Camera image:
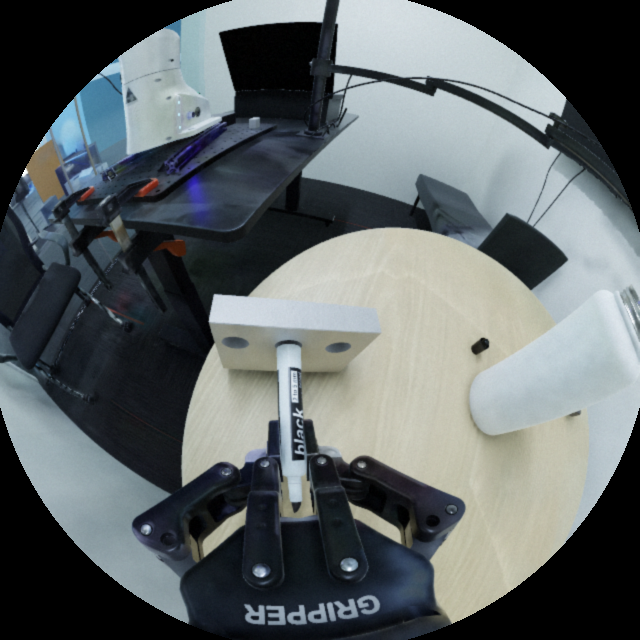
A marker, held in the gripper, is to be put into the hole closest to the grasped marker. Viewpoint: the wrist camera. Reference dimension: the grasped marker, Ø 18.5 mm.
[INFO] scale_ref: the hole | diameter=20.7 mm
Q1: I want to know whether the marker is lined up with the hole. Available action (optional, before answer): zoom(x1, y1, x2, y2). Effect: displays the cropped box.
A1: zoom(230, 310, 360, 440)
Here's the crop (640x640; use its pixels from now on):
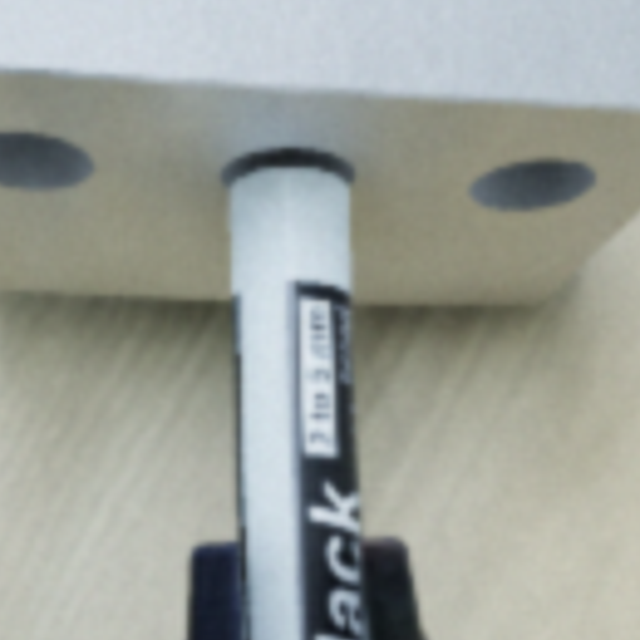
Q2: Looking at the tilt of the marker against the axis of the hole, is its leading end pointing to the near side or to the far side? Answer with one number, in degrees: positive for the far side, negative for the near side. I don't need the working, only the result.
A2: +0.6
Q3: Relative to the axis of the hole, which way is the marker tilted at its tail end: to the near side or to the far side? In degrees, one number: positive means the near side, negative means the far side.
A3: +0.6
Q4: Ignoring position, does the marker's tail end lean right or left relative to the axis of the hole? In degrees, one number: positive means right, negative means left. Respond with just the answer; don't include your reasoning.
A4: -0.7
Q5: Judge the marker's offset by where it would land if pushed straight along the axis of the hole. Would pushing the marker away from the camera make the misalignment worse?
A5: Yes
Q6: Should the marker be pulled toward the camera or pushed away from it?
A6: pulled
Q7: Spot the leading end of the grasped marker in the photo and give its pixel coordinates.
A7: [289, 190]
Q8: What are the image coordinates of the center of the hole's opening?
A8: [288, 177]
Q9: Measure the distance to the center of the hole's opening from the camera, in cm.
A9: 17.2 cm
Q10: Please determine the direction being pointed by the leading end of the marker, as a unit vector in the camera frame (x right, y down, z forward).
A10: [-0.07, -0.86, 0.51]
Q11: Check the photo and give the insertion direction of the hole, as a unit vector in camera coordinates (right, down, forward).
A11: [-0.08, -0.86, 0.50]
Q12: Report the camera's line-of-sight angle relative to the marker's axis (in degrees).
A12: 66.2
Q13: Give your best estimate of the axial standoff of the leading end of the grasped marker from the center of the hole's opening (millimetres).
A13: 1.0
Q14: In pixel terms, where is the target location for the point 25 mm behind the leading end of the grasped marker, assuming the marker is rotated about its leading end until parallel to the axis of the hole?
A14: [295, 346]
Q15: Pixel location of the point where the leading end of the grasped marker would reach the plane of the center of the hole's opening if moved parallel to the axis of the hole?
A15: [289, 184]
